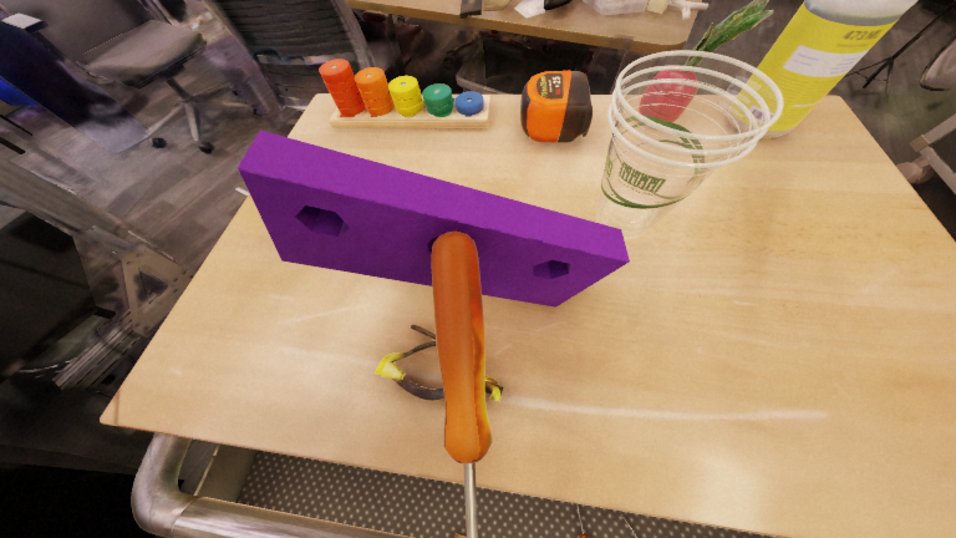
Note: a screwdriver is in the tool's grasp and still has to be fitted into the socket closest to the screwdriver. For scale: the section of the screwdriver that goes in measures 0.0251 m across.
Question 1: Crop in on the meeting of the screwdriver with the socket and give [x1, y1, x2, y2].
[270, 160, 560, 450]
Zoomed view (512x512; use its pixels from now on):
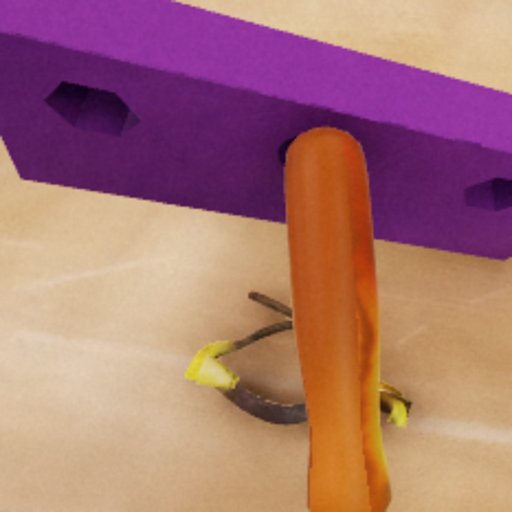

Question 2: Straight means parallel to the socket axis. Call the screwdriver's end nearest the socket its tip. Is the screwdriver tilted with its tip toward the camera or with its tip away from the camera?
It's tilted 16° with its tip toward the camera.

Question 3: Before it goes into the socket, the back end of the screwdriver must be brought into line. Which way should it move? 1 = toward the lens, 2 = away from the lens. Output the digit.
1

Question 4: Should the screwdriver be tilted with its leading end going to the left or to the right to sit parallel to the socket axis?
Right

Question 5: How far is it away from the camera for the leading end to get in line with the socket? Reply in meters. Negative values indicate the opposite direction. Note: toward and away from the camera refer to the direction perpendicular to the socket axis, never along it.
0.0186

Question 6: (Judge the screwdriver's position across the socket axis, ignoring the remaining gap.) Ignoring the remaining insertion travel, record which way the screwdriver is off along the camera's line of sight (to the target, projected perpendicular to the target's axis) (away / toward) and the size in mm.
Toward, 18.6 mm
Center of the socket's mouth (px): (317, 157)
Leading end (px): (323, 131)
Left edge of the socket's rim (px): (276, 154)
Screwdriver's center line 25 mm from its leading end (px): (328, 210)
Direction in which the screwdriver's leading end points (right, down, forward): [-0.07, -0.98, 0.21]
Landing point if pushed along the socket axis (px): (324, 126)
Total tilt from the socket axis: 18°
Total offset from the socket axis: 0.0186 m
